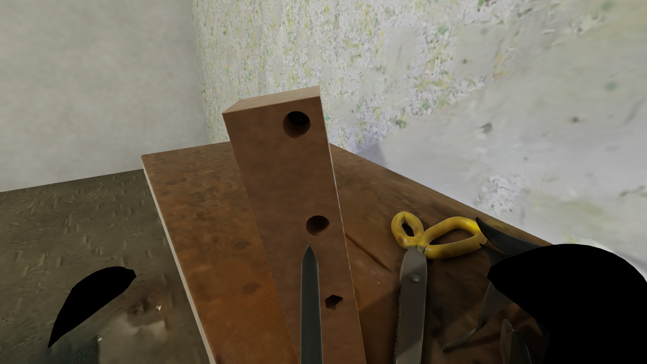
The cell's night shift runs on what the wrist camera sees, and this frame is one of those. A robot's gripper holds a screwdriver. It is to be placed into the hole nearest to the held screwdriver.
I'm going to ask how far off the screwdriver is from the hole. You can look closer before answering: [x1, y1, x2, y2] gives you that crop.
[240, 190, 350, 300]
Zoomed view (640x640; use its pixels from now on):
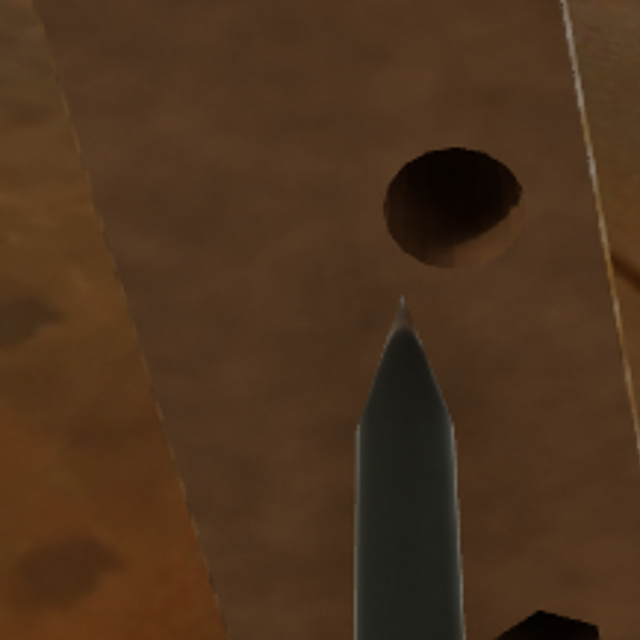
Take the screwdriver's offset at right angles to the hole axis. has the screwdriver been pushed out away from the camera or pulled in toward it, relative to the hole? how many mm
pulled in toward the camera, 1.4 mm
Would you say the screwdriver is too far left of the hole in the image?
Yes
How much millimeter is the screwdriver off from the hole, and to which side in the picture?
3.6 mm to the left
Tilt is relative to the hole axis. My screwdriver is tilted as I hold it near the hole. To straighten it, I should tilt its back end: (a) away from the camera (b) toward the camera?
b
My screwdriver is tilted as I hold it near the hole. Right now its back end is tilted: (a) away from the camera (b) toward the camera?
a
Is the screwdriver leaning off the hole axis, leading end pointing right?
no
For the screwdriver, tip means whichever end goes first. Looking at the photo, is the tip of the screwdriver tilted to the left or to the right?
To the left.
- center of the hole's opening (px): (454, 209)
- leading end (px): (402, 295)
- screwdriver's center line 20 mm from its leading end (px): (409, 537)
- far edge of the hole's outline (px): (453, 269)
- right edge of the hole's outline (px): (526, 210)
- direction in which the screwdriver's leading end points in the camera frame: [-0.06, -0.54, 0.84]
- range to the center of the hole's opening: 13.5 cm
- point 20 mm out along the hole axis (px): (456, 378)
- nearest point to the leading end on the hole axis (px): (455, 313)
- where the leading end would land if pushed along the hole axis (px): (405, 192)
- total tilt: 8.8°
